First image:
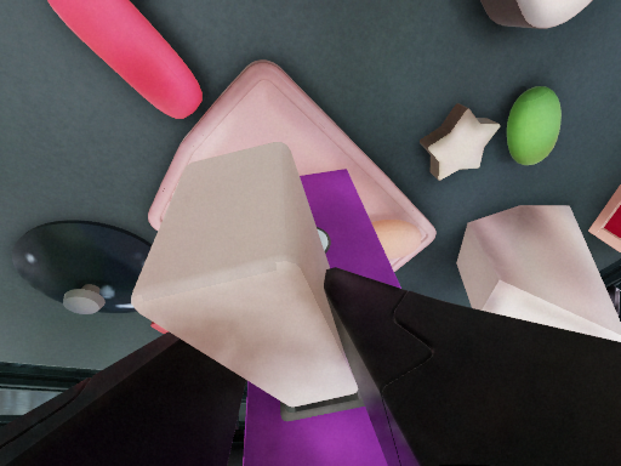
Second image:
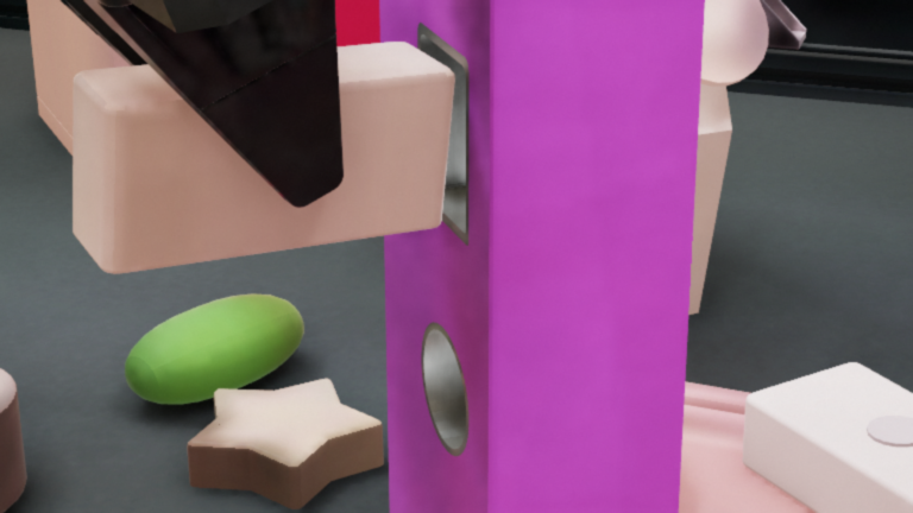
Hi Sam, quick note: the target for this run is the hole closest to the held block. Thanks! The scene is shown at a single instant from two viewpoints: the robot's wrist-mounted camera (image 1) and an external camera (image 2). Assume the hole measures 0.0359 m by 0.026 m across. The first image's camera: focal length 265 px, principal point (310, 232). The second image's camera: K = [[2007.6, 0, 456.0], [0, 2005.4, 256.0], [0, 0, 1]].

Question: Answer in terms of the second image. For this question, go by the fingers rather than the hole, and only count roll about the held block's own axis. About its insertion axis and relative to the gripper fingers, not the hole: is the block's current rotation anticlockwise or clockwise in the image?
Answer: clockwise
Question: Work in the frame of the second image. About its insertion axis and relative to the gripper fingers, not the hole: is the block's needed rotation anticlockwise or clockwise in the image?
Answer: anticlockwise
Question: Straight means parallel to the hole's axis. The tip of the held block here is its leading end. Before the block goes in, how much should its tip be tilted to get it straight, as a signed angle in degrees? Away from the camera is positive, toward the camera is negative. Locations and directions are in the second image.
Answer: -10°
